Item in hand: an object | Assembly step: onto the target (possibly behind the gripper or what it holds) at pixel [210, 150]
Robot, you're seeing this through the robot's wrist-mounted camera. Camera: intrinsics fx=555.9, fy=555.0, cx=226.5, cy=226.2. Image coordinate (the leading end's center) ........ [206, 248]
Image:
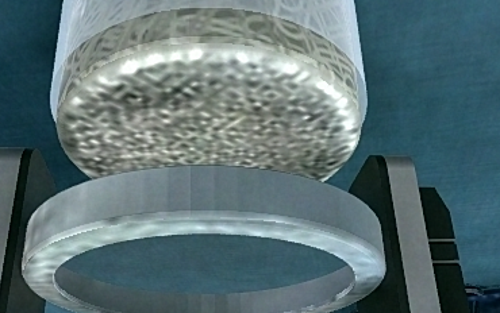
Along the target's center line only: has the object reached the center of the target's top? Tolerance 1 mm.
no

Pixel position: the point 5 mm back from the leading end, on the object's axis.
[206, 274]

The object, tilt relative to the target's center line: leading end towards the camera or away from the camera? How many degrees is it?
0°

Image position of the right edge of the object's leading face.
[374, 247]

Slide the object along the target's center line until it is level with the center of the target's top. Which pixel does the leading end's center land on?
[206, 164]

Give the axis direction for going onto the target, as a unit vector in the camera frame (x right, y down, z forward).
[-0.01, -0.92, 0.40]

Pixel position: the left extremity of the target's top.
[59, 149]

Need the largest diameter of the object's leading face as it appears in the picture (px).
352

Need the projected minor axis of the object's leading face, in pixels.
131

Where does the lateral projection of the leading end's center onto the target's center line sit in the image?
[210, 237]

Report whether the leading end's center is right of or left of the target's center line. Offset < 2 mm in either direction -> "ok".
ok

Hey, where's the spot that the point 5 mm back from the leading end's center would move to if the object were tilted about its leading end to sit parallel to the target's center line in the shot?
[205, 273]

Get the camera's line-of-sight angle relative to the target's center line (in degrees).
59

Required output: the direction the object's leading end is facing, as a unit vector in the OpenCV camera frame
[-0.02, -0.92, 0.39]

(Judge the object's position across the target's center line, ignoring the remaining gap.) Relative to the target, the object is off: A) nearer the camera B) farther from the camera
B

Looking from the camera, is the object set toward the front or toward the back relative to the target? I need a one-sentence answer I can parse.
It is set toward the back.

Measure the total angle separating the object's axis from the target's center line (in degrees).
0
